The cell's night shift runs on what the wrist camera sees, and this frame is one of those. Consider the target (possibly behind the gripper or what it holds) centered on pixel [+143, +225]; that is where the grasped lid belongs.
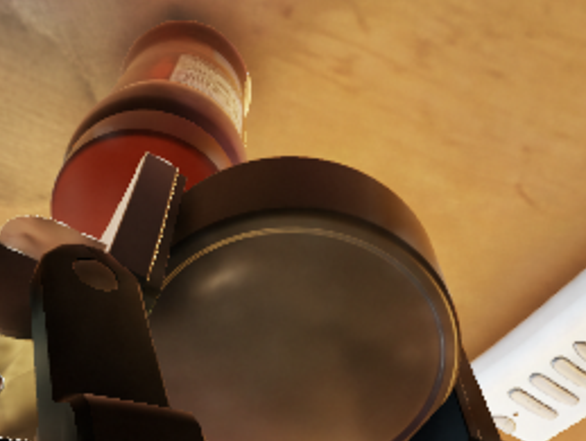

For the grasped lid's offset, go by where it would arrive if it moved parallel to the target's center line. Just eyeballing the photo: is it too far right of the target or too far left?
It's too far right.
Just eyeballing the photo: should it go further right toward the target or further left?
It should go further left.
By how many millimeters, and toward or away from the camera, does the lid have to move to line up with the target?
9.5 mm away from the camera.
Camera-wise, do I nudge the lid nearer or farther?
farther
